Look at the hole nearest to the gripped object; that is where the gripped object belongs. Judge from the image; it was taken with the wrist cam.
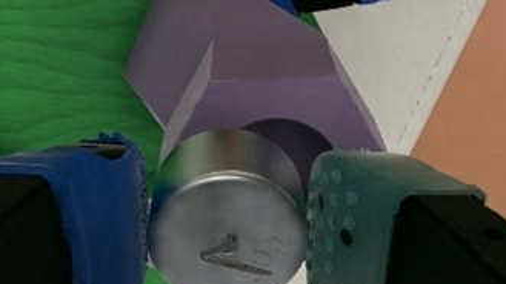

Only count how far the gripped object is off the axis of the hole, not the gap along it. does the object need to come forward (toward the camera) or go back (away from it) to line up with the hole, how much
back, 9 mm
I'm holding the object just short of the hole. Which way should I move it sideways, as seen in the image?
Right.
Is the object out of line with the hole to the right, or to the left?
left
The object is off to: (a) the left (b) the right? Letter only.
a
